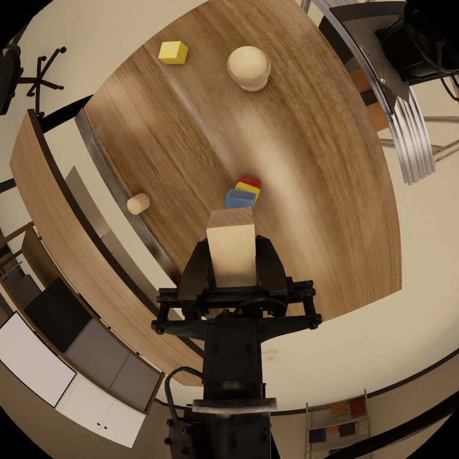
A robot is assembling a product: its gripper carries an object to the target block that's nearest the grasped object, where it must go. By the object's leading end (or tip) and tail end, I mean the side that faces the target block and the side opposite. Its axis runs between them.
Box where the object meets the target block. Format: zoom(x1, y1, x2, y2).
zoom(170, 140, 350, 320)
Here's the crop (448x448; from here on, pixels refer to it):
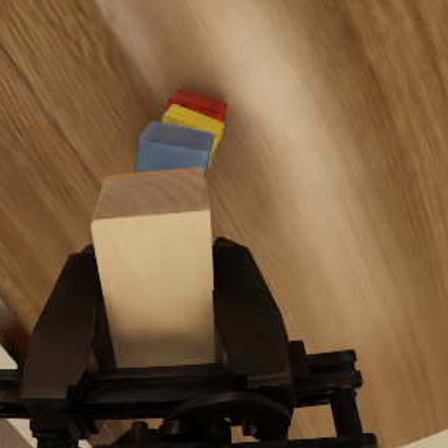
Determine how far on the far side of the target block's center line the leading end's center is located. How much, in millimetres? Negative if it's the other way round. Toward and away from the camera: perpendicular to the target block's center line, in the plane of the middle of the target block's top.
-11.1
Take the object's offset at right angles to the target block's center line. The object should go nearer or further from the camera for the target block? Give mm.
Further, 11.1 mm.
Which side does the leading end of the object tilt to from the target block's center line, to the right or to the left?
left
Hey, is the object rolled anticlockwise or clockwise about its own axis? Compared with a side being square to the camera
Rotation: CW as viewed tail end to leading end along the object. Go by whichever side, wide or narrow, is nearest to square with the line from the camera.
anticlockwise
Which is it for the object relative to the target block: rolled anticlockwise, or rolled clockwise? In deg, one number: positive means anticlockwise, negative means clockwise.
14
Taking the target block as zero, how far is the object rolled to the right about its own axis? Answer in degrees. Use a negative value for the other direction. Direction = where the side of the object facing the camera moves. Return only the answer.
-14
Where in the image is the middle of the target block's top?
[163, 210]
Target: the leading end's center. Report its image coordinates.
[161, 259]
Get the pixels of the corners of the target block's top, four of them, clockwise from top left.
[137, 136], [211, 151], [186, 276], [121, 262]
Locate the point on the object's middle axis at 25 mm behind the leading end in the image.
[159, 306]
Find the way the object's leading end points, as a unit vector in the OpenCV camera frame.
[0.05, -0.45, 0.89]
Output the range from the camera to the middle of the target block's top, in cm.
21.4 cm
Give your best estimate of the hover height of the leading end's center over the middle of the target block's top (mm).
57.5 mm
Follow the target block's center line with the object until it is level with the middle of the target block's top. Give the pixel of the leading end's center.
[183, 192]
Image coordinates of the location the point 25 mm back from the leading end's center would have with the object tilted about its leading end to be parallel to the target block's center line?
[147, 304]
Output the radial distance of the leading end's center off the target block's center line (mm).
12.4 mm
